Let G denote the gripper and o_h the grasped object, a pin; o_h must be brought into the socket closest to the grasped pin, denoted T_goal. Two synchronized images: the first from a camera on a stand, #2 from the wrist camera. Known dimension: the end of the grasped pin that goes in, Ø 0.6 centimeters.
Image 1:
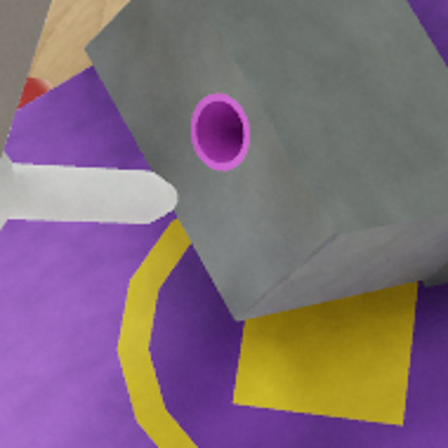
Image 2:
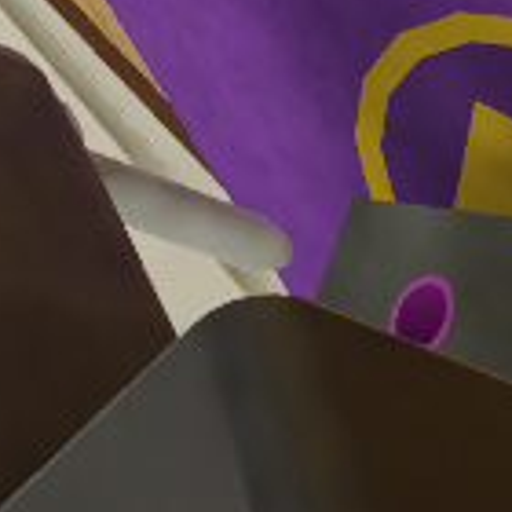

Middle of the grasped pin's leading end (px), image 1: (168,198)
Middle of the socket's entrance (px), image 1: (219,132)
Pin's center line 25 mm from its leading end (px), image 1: (19,191)
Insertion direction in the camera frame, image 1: [0.68, -0.08, 0.73]
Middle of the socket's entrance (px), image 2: (420,316)
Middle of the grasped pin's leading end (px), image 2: (284,254)
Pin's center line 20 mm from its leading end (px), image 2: (139,199)
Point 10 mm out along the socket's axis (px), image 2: (349,281)
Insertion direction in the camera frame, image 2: [0.83, 0.44, 0.35]
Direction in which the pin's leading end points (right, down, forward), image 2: [0.82, 0.35, 0.46]
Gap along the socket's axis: 13.8 mm
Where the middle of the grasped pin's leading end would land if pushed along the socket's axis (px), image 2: (380,302)
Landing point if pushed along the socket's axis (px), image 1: (245,185)
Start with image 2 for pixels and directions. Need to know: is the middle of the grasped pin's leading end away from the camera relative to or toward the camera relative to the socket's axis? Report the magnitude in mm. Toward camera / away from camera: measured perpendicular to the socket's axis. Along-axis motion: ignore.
Away, 7.3 mm
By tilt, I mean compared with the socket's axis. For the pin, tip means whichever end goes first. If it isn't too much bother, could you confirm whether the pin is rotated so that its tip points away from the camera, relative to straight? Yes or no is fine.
Yes
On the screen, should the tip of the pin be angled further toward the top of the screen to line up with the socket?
No
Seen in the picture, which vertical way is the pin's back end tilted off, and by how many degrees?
Down, 5°
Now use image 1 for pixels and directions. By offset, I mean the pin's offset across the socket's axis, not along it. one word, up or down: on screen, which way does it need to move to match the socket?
up
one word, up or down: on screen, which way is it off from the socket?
down
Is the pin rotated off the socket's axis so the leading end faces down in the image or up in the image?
Down
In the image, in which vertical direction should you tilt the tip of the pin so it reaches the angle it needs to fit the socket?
Up
